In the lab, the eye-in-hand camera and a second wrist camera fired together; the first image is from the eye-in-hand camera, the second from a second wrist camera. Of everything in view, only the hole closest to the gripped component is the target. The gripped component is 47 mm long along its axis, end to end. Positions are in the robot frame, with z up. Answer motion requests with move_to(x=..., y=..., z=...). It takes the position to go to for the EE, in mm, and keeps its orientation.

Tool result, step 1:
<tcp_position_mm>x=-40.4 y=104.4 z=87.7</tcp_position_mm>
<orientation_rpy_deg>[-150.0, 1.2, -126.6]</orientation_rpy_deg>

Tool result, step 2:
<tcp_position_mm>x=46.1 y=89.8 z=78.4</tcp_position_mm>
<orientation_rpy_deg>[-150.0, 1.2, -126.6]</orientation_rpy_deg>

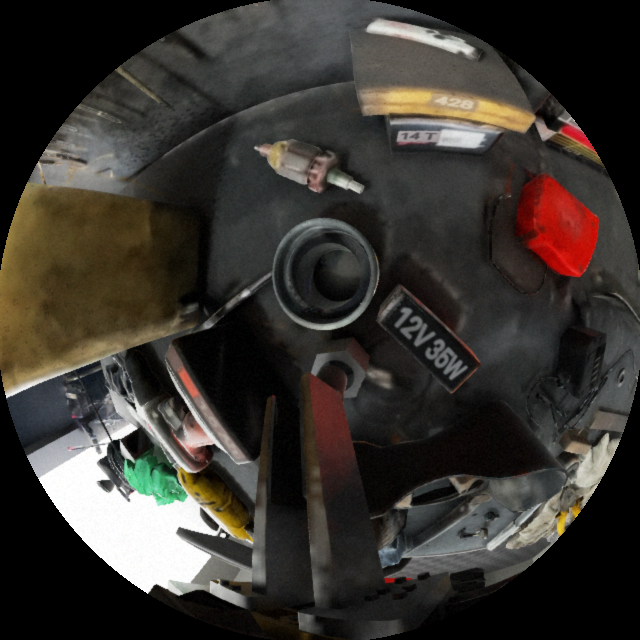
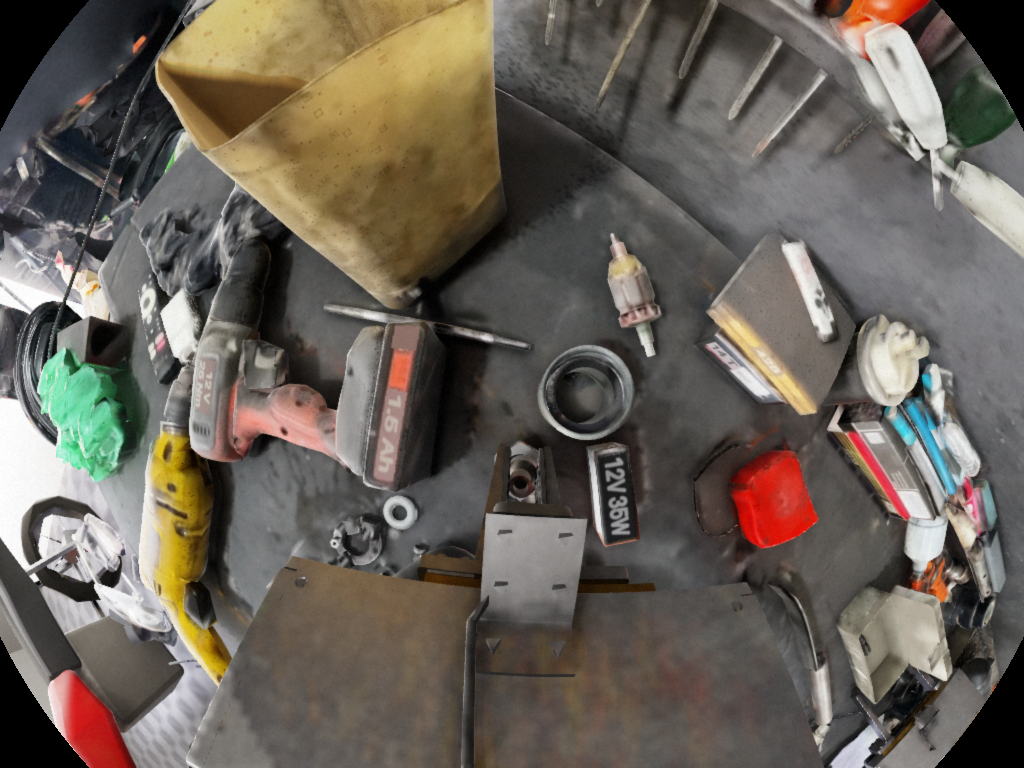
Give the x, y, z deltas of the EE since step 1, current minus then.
x=86.5 y=-14.6 z=-9.3
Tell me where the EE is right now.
x=46.1 y=89.8 z=78.4
